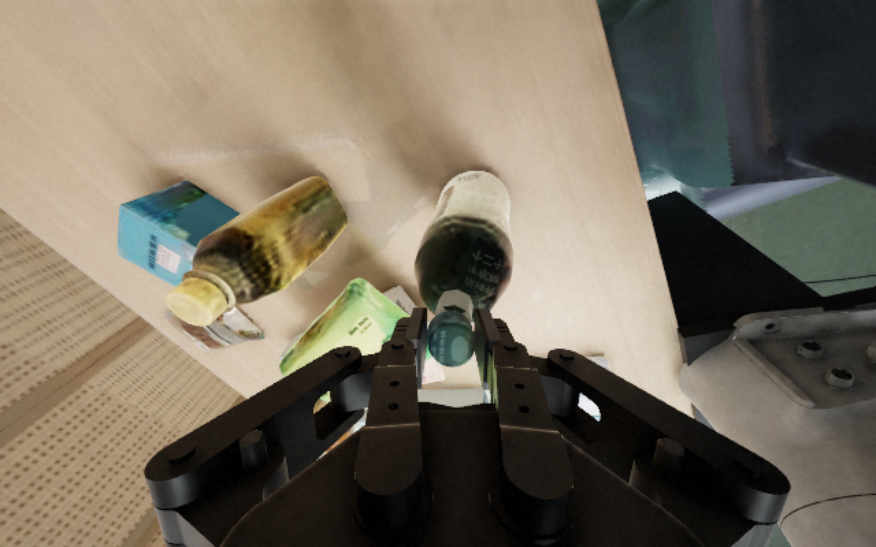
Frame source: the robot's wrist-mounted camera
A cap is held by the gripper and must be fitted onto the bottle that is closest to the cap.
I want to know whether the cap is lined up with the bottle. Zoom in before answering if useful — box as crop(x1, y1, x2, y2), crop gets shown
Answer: crop(380, 240, 520, 380)
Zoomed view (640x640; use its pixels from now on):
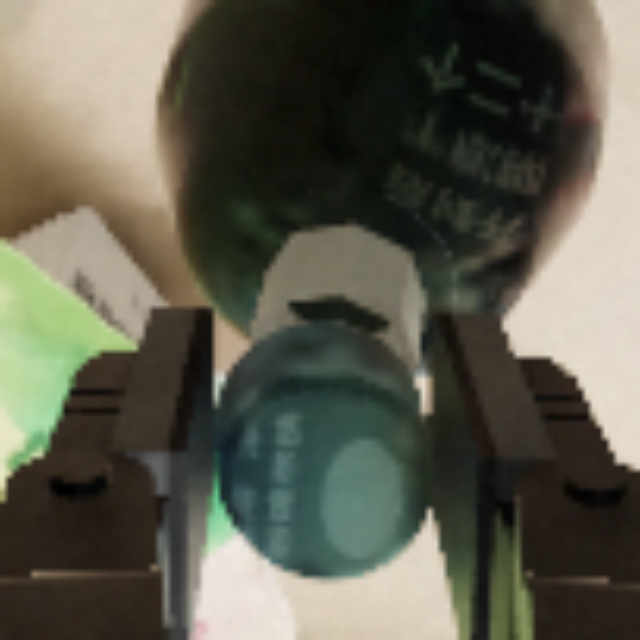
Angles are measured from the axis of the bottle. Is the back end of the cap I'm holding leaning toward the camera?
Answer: Yes.
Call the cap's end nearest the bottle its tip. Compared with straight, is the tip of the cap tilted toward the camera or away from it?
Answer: The tip is tilted 22° away from the camera.
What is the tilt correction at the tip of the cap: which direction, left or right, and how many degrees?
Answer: Right, 6°
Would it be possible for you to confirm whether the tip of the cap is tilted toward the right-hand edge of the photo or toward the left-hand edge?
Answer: It is tilted toward the left-hand edge.
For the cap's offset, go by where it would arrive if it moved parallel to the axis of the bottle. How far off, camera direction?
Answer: 1.7 mm too far from the camera.
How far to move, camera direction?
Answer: 1.7 mm toward the camera.
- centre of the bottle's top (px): (333, 349)
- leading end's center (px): (320, 420)
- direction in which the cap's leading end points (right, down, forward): [0.00, -0.24, 0.97]
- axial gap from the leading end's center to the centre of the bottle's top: 10.0 mm
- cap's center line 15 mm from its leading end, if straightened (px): (301, 523)
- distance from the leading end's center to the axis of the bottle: 1.7 mm
